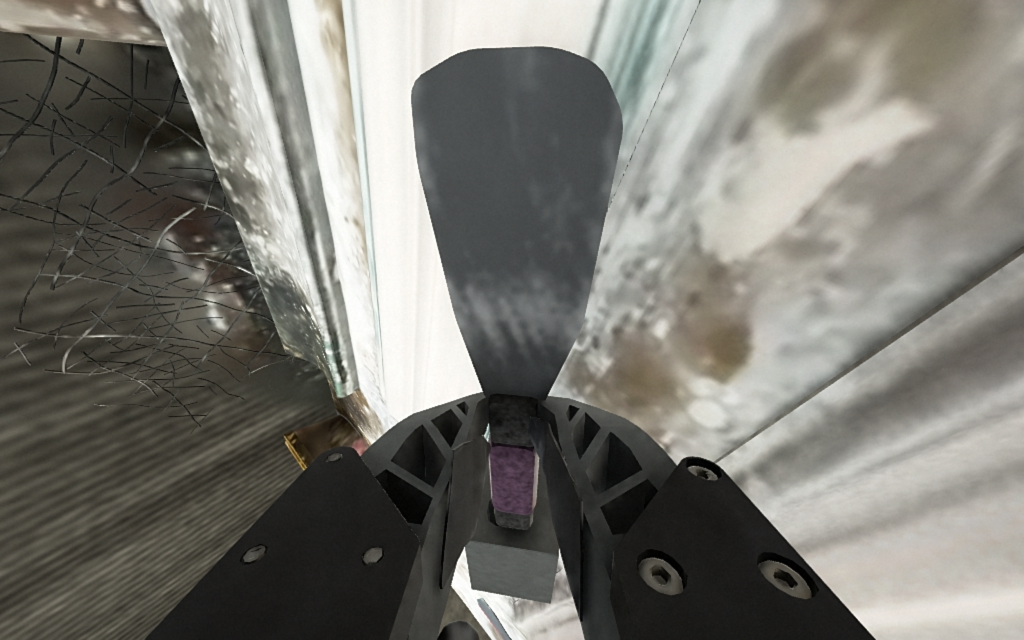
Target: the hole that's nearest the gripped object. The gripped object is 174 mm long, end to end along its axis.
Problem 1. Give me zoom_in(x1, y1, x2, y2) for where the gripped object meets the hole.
zoom_in(440, 440, 620, 620)
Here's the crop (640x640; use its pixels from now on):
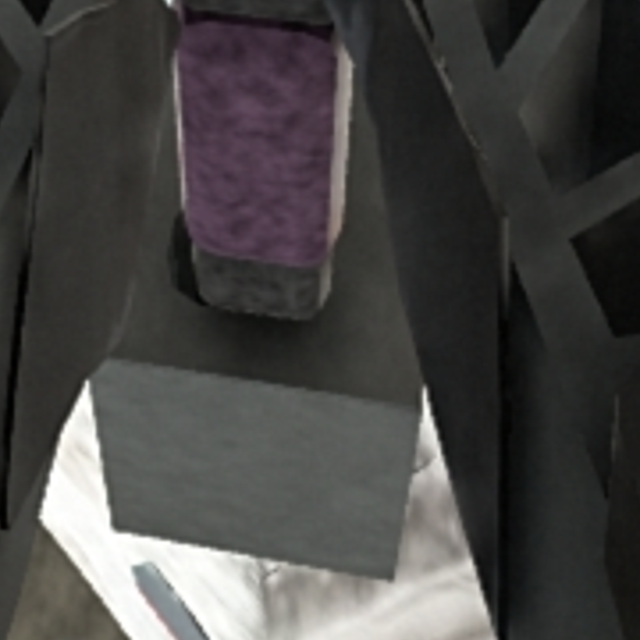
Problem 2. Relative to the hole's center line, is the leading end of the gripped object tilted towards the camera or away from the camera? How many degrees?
0 deg
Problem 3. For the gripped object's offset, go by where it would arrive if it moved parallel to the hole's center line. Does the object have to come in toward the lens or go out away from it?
out
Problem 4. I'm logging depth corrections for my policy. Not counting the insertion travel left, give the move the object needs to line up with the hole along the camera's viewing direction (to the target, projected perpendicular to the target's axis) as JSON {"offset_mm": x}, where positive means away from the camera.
{"offset_mm": 4}
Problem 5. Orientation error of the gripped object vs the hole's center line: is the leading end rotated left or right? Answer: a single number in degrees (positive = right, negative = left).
0
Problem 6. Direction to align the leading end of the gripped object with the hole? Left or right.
Left
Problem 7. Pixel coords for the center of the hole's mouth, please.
(248, 249)
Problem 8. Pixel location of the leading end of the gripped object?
(263, 279)
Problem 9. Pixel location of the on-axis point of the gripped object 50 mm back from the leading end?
(264, 45)
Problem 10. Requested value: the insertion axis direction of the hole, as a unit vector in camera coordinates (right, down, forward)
[0.00, 0.85, 0.53]
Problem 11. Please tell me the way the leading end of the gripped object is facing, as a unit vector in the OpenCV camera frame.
[0.00, 0.85, 0.53]
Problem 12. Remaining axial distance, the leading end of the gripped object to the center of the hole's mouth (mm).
1 mm
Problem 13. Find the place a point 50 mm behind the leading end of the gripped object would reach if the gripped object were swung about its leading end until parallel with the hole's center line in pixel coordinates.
(266, 45)
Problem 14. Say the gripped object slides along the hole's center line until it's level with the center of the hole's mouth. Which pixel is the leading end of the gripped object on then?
(263, 283)
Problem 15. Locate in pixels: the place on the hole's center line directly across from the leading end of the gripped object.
(248, 245)
